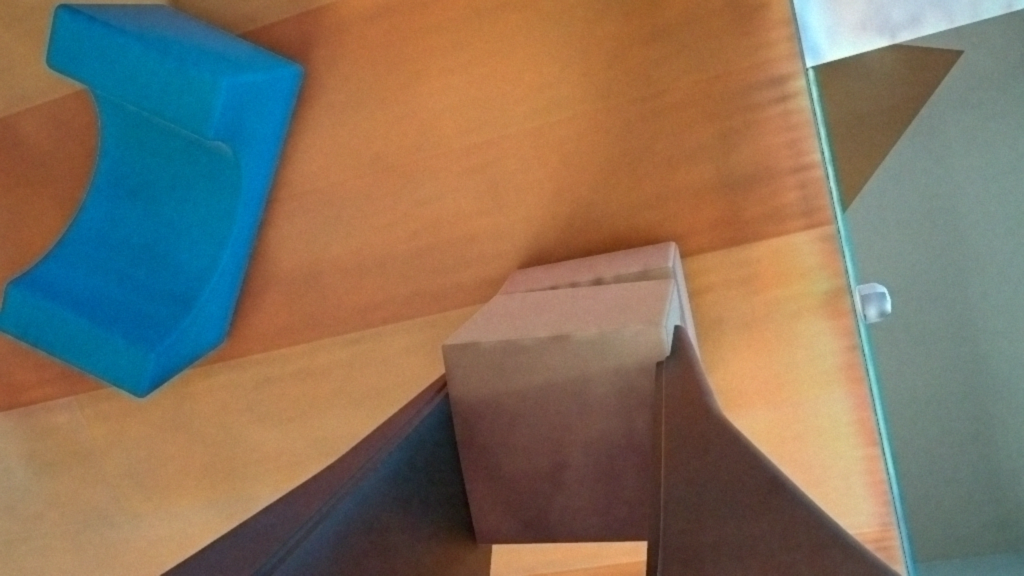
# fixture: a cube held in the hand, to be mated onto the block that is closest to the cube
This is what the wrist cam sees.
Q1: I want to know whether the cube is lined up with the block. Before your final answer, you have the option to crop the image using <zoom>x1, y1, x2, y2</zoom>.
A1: <zoom>390, 170, 780, 560</zoom>
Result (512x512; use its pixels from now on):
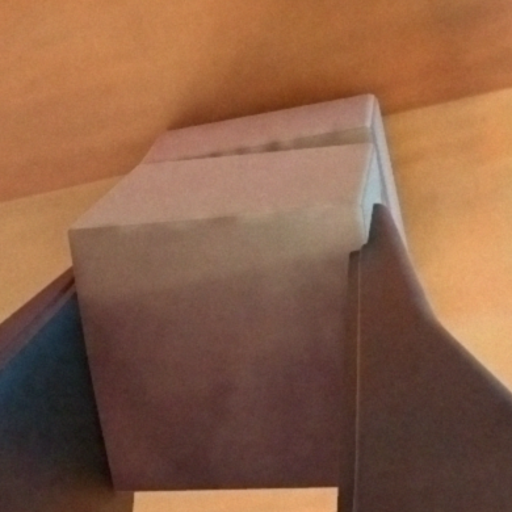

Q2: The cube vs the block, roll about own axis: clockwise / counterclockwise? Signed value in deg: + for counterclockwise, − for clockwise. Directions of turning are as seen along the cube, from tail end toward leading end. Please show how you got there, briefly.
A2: Across its leading end, its midline runs from (152, 275) to (387, 258)
Matched to the block, that would run from (153, 284) to (386, 249)
So it's rolled about 5° clockwise
Answer: -5

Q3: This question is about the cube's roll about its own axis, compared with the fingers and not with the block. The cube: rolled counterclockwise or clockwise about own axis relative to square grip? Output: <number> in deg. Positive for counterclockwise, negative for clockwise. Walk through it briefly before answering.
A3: Across its leading end, its midline runs from (152, 275) to (387, 258)
Square in the fingers, that would run from (154, 285) to (386, 248)
So it's rolled about 5° clockwise
Answer: -5

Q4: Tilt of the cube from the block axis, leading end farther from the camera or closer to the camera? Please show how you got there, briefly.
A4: Leading end at (266, 267)
20 mm back along its center line: (242, 323)
If it were straight, that would be at (245, 341)
The difference has a component of 15.5 px closer to the camera
At about 8.26 px/mm, that's 15.5 / 8.26 = 1.9 mm
Its tail end leans asin(1.9 / 20) = 5° that way, so its leading end points farther from the camera
Answer: Farther

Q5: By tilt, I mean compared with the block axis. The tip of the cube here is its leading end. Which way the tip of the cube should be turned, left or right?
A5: It should be turned to the left.

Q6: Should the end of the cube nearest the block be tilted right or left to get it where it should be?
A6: left
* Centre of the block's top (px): (274, 253)
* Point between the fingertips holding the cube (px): (234, 251)
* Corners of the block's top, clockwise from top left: (131, 165), (373, 122), (418, 341), (185, 370)
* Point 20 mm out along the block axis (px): (254, 323)
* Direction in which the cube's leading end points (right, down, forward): [0.22, -0.21, 0.95]
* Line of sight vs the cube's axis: 19°
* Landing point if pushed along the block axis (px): (270, 254)
